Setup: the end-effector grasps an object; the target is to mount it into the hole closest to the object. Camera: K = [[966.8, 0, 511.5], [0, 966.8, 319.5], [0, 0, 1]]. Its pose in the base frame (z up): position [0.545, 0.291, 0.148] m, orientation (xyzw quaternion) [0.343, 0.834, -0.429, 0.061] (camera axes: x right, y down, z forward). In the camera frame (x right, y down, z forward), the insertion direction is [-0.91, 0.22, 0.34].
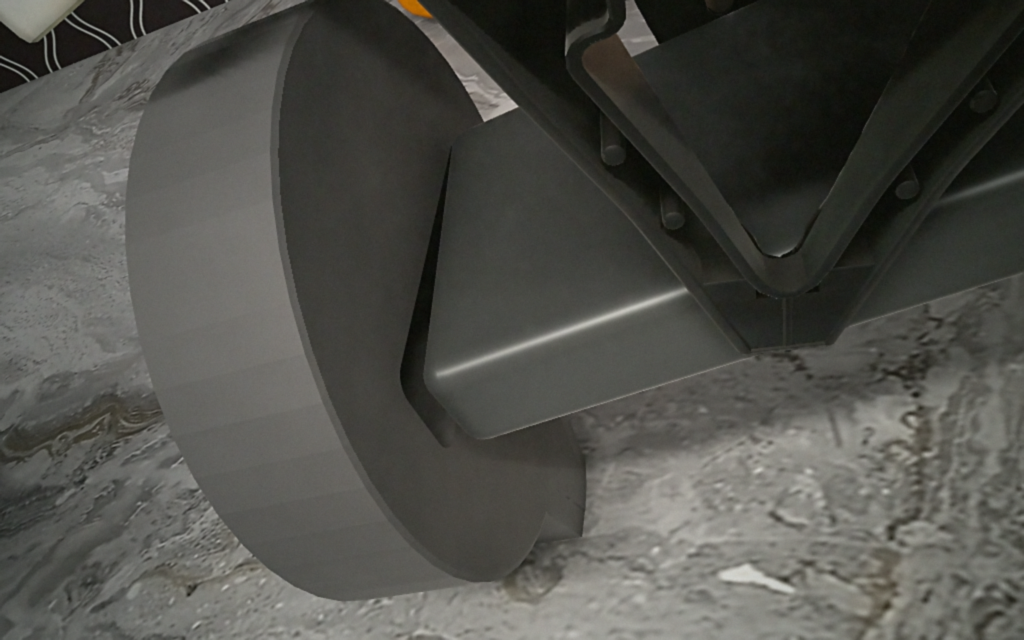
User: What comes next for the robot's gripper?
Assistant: Swing the object's rear end 6 deg down in the image, pivoting on its leading end. Move the object 0.7 mm down in the image and 5.8 mm away from the camera. Then slide it straight in.
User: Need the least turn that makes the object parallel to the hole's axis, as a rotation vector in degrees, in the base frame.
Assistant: [-3, -4, -3]
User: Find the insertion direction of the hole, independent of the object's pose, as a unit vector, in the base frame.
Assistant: [0.77, -0.64, 0.00]
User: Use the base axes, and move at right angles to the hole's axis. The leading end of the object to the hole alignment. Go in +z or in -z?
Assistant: -z
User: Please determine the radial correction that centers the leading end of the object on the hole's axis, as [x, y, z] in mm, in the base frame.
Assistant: [-2.7, -3.2, -4.1]
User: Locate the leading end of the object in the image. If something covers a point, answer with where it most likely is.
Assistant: [457, 275]
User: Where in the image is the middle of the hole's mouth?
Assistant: [452, 281]
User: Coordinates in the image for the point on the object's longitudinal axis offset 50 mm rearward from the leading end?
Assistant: [718, 176]
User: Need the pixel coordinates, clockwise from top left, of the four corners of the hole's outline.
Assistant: [453, 136], [491, 206], [450, 457], [396, 385]
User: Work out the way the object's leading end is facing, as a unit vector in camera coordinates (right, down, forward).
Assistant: [-0.88, 0.31, 0.35]
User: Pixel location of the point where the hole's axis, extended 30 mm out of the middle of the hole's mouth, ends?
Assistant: [600, 241]
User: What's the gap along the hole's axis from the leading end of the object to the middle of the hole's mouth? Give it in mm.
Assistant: 3.8 mm
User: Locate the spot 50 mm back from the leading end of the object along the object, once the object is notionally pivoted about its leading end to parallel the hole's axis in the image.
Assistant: [727, 204]
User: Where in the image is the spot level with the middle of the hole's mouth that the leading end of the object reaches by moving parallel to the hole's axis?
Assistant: [439, 280]
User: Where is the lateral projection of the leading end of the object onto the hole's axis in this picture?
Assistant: [470, 276]
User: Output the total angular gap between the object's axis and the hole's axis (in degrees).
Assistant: 6 deg
